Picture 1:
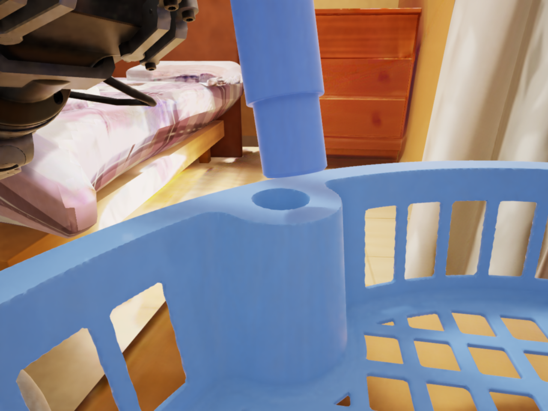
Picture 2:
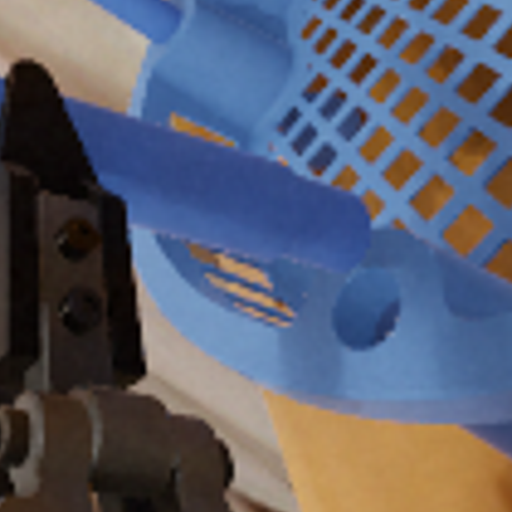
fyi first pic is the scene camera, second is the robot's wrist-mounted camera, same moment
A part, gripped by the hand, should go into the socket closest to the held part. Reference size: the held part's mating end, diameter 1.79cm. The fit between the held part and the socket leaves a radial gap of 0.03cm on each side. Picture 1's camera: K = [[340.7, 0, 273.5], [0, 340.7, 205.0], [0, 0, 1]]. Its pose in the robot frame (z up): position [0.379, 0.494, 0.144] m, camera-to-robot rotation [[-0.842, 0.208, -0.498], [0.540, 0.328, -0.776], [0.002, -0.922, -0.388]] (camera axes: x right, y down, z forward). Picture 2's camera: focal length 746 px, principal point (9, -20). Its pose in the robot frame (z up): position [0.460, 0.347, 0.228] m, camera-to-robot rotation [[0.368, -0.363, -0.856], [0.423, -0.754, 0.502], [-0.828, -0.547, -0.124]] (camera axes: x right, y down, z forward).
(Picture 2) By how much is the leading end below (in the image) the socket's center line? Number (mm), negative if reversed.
-11.6

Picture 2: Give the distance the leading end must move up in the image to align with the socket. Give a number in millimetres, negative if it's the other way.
-11.6

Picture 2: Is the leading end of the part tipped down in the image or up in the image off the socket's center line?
up

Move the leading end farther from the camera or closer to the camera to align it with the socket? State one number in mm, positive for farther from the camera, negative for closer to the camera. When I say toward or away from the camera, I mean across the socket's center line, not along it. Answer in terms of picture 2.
-2.4

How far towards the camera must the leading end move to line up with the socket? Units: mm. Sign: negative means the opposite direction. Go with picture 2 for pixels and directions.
2.4

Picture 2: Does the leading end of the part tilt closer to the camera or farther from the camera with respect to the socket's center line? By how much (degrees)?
farther, 7 deg

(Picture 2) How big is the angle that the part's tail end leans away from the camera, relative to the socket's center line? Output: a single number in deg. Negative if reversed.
-7

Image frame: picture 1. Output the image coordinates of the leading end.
(295, 173)

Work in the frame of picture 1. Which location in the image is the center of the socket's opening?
(280, 198)

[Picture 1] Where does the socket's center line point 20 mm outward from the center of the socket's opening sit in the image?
(281, 136)

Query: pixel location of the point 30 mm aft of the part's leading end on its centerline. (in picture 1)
(280, 61)

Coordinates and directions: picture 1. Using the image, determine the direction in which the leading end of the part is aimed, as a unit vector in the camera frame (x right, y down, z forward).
[0.15, 0.98, 0.16]

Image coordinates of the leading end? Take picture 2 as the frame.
(344, 231)

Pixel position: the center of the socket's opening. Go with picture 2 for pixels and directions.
(365, 307)

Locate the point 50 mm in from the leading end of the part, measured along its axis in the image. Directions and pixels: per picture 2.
(150, 175)

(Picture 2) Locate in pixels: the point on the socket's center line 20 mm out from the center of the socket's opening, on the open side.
(294, 262)

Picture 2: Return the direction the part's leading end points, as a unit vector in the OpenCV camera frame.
[0.91, 0.32, 0.26]

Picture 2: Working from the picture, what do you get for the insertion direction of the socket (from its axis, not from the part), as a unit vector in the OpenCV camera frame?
[0.83, 0.55, 0.12]

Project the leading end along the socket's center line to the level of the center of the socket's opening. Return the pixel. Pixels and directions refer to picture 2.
(385, 258)

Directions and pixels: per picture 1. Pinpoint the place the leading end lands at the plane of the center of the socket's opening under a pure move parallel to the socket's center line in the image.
(294, 212)

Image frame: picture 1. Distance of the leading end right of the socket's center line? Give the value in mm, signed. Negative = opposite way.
4.2

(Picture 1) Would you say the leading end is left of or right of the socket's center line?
right

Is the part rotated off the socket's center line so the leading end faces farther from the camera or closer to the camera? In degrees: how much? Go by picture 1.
closer, 13 deg

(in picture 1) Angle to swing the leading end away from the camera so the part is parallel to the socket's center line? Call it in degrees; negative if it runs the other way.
13
